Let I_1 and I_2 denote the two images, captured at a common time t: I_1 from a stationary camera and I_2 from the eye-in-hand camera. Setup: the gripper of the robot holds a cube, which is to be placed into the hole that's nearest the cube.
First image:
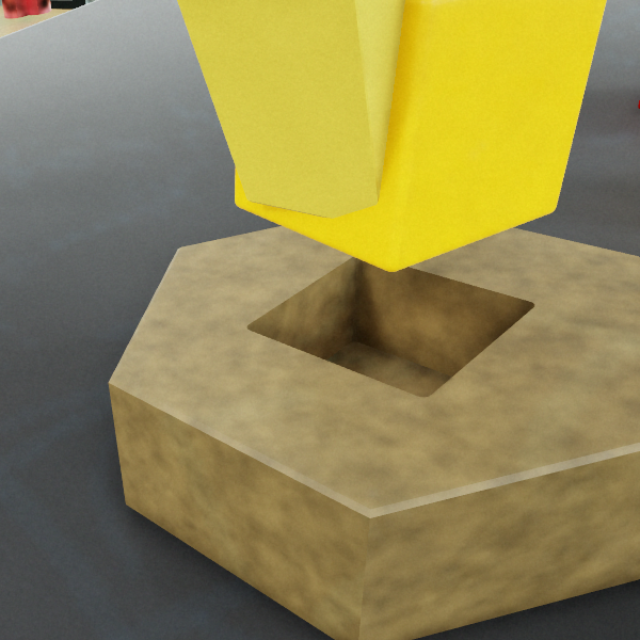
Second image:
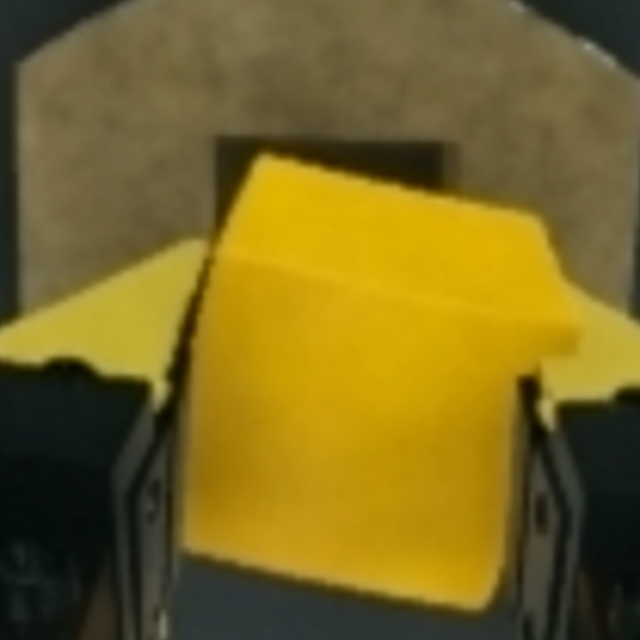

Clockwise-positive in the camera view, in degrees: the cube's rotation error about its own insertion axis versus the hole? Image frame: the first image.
11°

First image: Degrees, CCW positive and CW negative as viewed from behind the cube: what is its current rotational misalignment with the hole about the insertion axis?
-11°

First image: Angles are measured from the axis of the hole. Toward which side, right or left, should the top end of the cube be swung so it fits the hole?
left

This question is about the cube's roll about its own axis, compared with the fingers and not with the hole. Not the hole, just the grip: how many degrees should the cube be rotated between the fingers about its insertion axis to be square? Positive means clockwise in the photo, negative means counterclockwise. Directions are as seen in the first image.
-11°

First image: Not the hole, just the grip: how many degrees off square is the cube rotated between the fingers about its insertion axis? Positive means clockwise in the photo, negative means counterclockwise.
11°

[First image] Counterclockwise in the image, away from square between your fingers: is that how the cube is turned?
No

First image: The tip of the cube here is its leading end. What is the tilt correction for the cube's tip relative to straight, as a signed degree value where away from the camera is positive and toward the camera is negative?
+3°

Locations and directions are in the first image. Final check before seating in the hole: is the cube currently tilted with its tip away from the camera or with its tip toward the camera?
It is tilted with its tip 3° toward the camera.

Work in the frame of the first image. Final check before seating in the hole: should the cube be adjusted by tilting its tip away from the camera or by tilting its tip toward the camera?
It should be adjusted by tilting its tip 3° away from the camera.

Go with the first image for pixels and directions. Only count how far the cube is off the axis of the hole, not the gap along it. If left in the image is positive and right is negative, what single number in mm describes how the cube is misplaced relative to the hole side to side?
+1 mm

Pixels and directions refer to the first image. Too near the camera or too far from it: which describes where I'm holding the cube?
Too near the camera.
